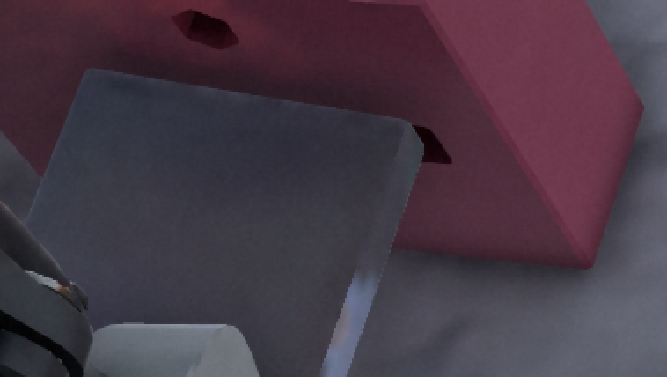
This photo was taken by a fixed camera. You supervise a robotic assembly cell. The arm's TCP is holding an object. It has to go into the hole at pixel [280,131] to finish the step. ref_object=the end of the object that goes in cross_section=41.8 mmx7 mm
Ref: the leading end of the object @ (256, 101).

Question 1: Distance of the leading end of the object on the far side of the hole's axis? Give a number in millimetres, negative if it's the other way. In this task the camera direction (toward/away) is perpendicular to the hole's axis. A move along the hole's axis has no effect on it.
-12

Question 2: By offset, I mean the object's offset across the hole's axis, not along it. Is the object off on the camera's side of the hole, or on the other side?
the camera's side

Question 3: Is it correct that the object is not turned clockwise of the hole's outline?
No

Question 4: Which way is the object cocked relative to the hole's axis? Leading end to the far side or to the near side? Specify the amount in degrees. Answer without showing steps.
0.7° to the near side

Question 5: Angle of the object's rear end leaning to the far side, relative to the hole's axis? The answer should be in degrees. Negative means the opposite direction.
+0.7
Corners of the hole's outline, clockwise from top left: (109, 98), (430, 126), (455, 164), (139, 134)
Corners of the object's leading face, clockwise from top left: (85, 62), (412, 109), (429, 141), (107, 94)
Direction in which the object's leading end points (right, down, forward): [0.29, -0.88, 0.37]
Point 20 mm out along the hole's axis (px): (225, 278)
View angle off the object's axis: 65.2°
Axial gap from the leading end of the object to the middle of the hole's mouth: 3 mm
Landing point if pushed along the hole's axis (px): (264, 78)
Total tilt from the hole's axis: 0.7°
